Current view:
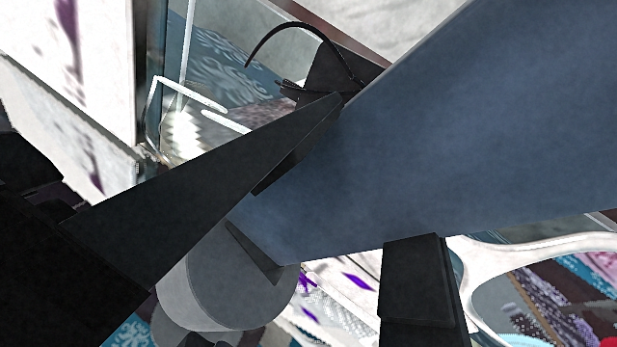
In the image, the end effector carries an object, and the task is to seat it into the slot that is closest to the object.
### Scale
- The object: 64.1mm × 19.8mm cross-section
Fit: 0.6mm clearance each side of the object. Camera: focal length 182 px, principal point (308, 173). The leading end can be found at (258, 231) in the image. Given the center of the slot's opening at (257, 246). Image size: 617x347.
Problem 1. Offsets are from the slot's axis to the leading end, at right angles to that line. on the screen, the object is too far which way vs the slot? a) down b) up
b
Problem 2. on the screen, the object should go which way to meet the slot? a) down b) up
a
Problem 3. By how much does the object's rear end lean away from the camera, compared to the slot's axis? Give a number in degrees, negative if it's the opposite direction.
-10
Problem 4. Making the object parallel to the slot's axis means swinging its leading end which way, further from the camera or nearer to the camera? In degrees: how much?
Nearer, 10°
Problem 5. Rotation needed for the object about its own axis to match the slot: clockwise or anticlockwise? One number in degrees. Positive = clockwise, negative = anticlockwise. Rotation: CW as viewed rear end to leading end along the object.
7
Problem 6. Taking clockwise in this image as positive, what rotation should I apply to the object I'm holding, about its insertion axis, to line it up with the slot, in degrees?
+7°
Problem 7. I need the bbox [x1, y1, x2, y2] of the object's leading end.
[221, 197, 289, 266]
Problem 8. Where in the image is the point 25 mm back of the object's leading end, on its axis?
(274, 224)
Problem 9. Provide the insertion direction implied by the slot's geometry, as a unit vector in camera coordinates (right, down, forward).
[-0.74, 0.45, 0.50]
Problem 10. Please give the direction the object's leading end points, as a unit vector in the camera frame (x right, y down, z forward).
[-0.65, 0.42, 0.64]
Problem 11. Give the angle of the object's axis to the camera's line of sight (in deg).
29°
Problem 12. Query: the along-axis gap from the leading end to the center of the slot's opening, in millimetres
7 mm
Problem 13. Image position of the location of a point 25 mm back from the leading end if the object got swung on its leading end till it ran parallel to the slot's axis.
(278, 221)
